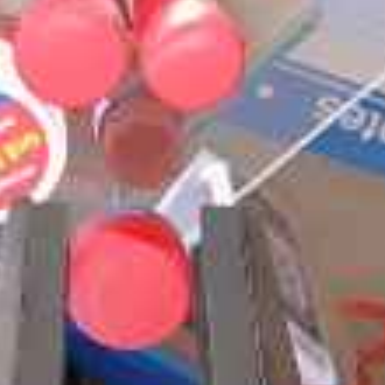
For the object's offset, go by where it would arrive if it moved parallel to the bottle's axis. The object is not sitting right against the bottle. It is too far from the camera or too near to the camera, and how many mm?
Too far from the camera, by 8 mm.

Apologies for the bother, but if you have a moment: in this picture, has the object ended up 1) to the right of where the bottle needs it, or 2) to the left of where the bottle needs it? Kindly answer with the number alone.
2

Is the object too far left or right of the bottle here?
left

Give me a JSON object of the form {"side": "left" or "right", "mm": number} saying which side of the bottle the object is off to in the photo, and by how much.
{"side": "left", "mm": 9}

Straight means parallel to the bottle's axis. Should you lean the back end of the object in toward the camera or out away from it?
away
